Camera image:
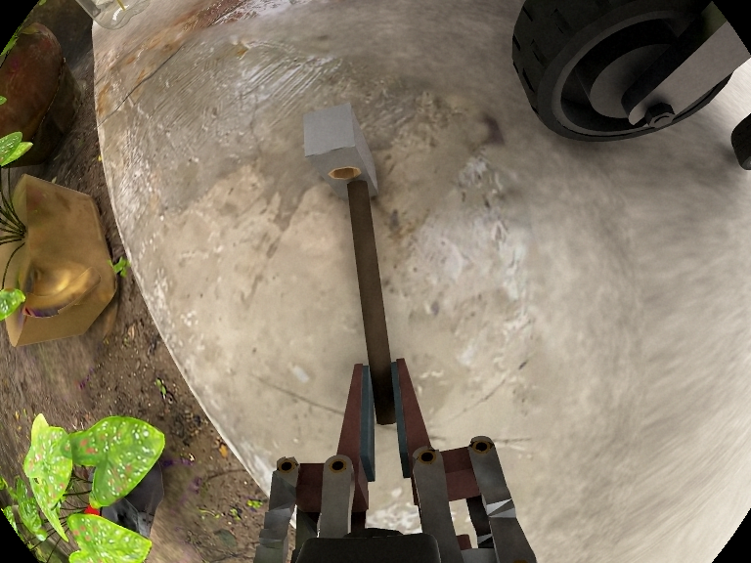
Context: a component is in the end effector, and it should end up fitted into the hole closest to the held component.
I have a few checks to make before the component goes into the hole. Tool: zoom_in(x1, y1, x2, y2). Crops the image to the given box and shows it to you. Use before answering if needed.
zoom_in(310, 160, 410, 260)
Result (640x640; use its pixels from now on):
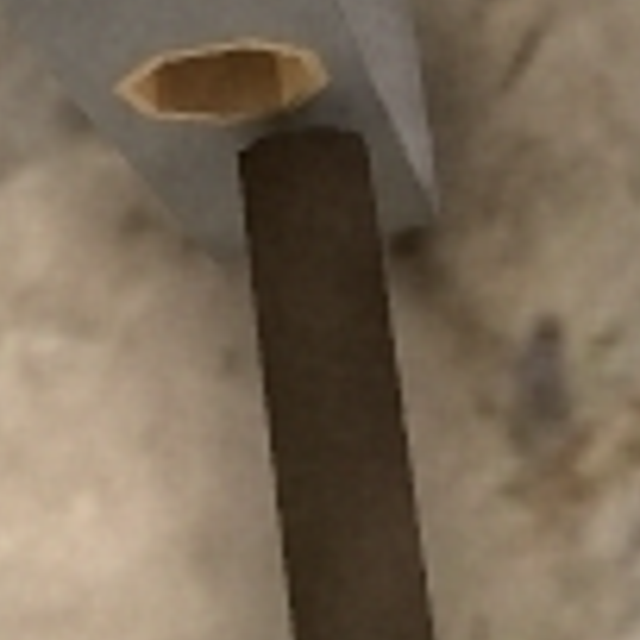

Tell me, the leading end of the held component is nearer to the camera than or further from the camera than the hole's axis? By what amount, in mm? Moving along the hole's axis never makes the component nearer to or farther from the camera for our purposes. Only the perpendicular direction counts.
9.1 mm further

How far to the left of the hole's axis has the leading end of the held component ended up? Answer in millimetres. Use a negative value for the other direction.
-6.2

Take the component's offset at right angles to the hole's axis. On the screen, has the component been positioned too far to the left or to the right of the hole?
It has been positioned too far to the right.

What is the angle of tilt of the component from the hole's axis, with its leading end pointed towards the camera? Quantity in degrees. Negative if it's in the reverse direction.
0

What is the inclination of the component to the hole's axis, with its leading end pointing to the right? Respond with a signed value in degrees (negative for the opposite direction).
0

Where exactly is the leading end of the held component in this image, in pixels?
[303, 150]

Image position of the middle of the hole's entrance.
[222, 84]

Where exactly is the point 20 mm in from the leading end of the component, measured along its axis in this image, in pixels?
[329, 361]

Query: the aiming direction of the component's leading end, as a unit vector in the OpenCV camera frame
[-0.13, -0.99, 0.09]

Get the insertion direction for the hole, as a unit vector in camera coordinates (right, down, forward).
[-0.12, -0.99, 0.09]

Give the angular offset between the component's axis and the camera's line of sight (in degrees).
66

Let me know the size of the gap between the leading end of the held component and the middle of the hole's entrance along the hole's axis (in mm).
3.1

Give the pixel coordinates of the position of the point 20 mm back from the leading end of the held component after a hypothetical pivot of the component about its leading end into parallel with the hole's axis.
[328, 361]

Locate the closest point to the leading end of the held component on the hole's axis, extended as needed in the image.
[226, 116]
